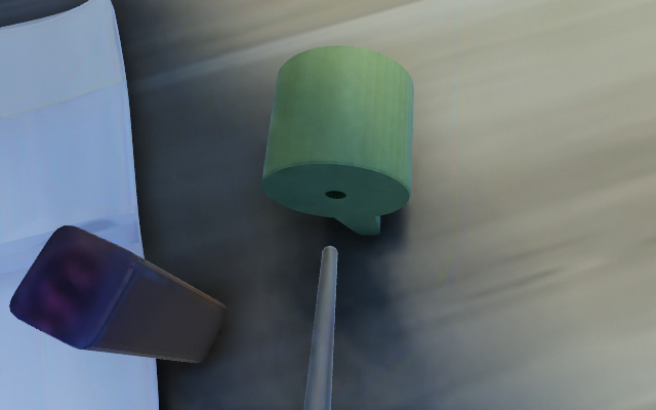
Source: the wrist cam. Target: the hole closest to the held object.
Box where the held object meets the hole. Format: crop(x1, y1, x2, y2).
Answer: crop(220, 100, 480, 360)
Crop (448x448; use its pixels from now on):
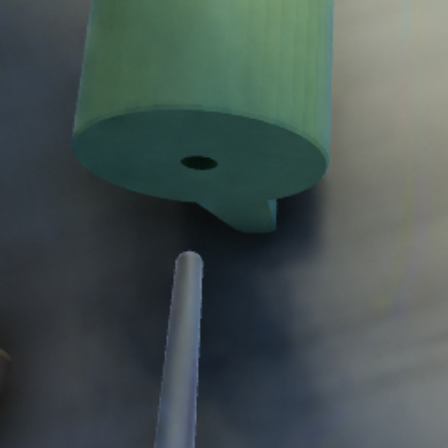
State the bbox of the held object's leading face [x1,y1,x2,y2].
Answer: [176, 247, 203, 258]
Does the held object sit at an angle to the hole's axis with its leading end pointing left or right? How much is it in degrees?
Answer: 0°
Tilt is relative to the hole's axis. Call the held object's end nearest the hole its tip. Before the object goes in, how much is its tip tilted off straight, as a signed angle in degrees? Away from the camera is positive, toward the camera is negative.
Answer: +10°
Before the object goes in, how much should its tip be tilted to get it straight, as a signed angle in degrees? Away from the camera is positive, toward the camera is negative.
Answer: -10°
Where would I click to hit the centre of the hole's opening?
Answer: (199,163)
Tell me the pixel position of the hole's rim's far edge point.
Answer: (198,169)
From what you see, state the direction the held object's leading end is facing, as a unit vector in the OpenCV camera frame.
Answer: [0.07, -0.86, 0.50]
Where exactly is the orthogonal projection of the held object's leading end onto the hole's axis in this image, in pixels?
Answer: (190,268)
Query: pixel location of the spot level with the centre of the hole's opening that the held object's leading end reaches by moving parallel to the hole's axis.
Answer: (199,141)
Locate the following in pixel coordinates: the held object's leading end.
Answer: (190,253)
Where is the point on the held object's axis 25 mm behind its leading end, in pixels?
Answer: (176,421)
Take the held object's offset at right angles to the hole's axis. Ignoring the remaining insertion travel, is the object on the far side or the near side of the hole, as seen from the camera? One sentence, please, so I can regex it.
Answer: It is on the near side.
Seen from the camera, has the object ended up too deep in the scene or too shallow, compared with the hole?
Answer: Too shallow
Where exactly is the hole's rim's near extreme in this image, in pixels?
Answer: (199,156)
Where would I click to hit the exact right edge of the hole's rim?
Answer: (217,164)
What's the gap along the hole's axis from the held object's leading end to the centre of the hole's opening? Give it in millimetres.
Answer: 18.0 mm
